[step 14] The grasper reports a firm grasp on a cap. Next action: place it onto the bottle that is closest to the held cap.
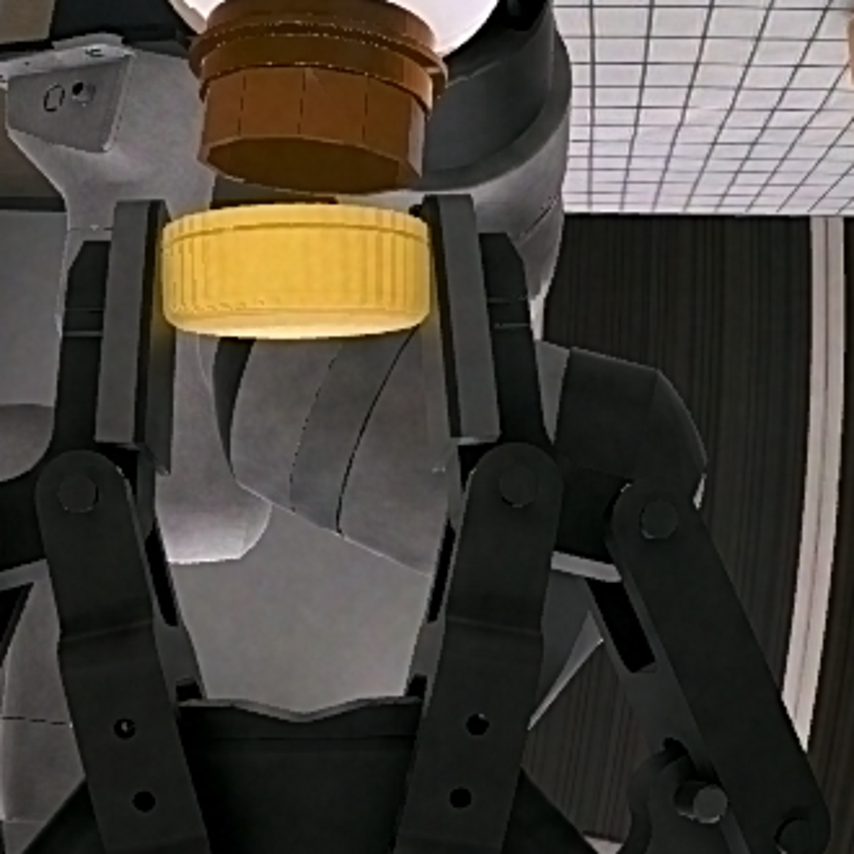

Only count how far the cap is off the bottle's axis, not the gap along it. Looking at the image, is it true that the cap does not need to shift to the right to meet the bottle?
No
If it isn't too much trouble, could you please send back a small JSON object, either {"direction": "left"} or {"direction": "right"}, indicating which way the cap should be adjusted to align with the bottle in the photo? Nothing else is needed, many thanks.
{"direction": "right"}
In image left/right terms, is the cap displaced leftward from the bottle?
Yes
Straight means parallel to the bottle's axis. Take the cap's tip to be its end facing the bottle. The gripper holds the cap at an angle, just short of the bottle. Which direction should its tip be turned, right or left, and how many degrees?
Right, 6 degrees
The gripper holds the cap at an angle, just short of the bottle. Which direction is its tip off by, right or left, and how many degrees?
Left, 6 degrees
